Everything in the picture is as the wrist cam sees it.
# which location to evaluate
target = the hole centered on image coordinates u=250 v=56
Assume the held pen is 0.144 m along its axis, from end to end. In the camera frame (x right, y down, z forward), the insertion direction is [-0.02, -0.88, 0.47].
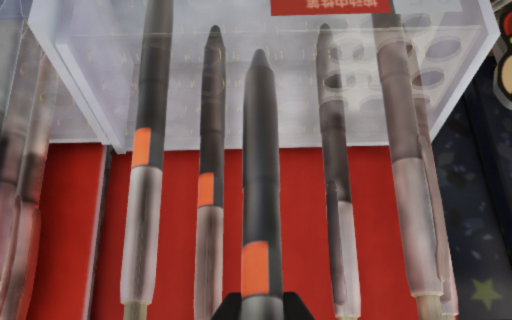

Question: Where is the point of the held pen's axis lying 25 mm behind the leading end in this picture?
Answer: x=260, y=103
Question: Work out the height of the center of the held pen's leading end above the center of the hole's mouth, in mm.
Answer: 2.6
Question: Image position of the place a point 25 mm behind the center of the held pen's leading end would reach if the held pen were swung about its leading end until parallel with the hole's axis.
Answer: x=261, y=111
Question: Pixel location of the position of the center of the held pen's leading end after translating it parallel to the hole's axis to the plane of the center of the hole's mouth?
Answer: x=259, y=45
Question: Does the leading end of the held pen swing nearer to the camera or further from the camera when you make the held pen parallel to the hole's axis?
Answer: nearer
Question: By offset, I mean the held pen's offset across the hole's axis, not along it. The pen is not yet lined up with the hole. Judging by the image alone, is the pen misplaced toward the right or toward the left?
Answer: Toward the right
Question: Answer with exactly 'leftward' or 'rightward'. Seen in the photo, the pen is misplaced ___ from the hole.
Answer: rightward
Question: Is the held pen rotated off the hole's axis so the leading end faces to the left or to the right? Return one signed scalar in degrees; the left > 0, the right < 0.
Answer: -1
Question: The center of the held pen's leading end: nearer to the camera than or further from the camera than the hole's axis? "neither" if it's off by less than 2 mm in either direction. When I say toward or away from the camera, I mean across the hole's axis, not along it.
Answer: nearer
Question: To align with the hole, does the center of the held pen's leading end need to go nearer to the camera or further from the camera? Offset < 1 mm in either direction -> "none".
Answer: further
